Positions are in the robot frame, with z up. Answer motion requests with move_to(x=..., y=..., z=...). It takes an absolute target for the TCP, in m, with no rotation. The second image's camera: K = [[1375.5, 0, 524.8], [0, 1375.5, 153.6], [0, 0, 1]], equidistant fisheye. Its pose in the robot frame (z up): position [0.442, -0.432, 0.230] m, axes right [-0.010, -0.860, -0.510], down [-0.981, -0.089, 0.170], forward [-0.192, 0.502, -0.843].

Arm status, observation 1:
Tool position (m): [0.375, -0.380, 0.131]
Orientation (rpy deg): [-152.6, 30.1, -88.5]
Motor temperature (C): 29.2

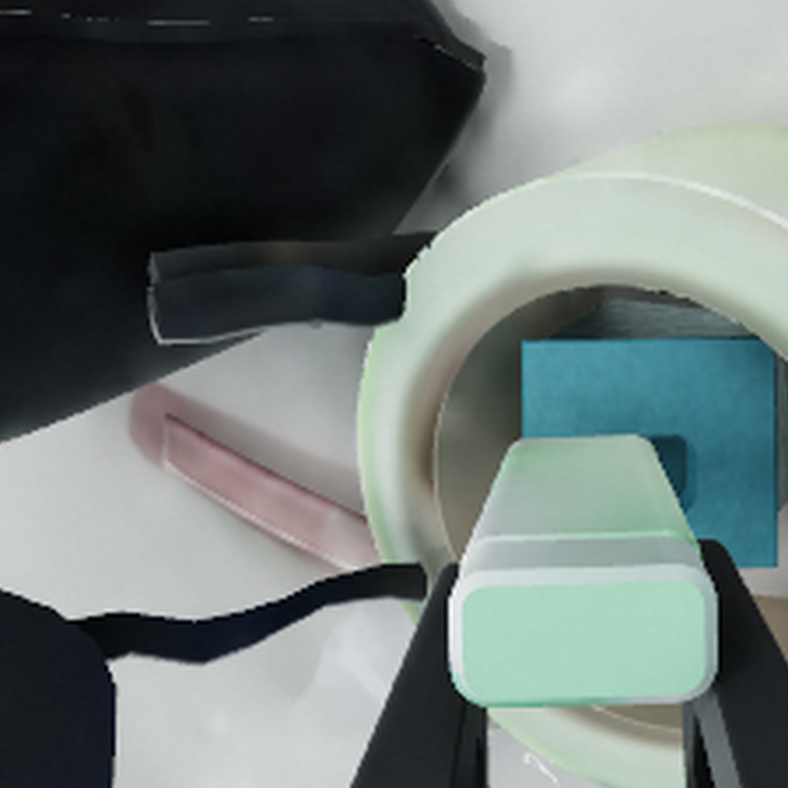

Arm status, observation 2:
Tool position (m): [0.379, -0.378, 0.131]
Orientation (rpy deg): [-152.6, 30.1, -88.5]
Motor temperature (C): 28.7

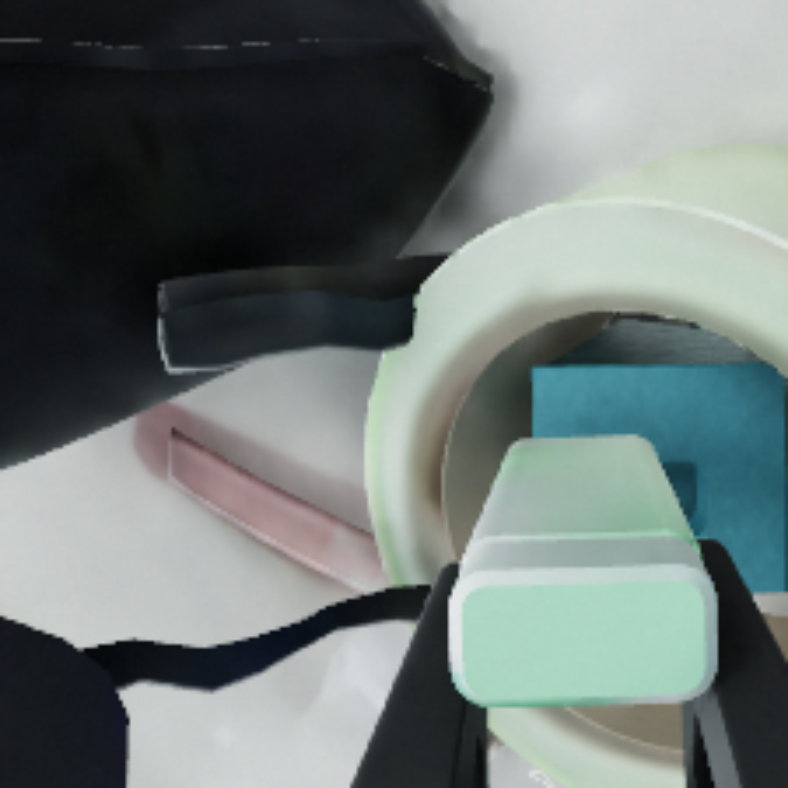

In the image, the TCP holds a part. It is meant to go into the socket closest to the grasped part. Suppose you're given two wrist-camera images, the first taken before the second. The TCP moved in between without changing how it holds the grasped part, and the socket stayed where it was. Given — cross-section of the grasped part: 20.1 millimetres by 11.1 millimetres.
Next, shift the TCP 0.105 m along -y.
move_to(x=0.379, y=-0.483, z=0.131)
